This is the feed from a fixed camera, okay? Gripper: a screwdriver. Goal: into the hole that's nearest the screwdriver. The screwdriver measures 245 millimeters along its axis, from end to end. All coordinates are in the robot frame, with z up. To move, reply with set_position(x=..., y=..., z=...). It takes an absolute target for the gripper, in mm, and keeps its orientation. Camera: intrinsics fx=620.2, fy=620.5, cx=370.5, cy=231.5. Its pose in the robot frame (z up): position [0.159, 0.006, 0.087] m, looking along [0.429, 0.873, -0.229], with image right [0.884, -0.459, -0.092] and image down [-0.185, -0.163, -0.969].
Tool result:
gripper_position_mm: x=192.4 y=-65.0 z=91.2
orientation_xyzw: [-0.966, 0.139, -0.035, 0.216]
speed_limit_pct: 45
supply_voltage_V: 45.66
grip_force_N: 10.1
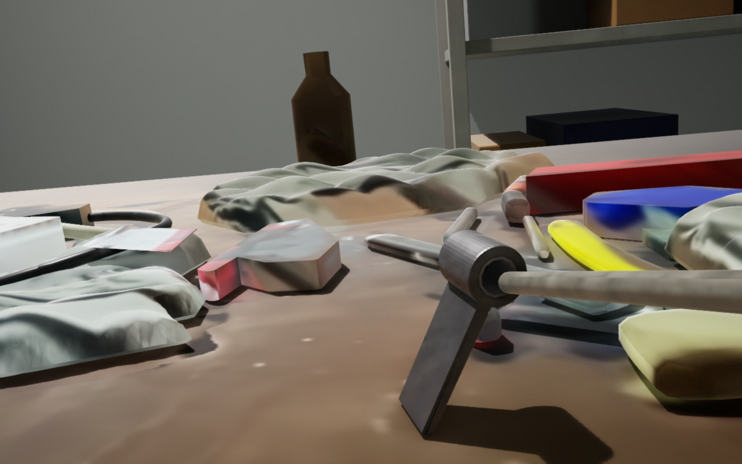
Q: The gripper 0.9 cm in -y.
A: set_position(x=192.4, y=-74.0, z=91.2)
